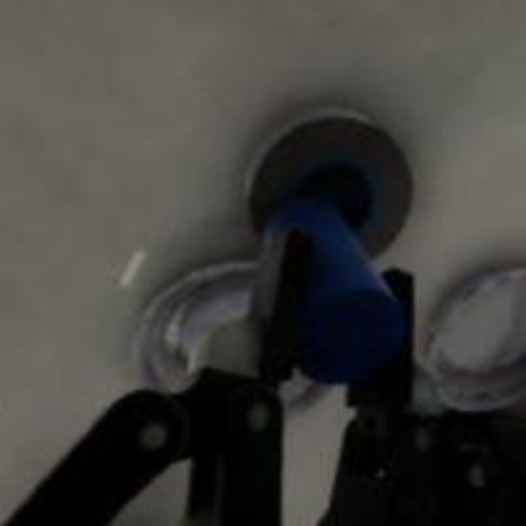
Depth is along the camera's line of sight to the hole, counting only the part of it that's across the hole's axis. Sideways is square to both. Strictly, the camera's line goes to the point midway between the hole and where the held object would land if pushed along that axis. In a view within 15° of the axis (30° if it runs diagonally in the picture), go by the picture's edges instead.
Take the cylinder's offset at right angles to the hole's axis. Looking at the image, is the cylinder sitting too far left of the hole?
Yes
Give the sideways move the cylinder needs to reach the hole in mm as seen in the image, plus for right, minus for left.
+15 mm
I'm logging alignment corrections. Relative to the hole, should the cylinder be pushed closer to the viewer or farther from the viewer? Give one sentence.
It should be pushed closer to the viewer.
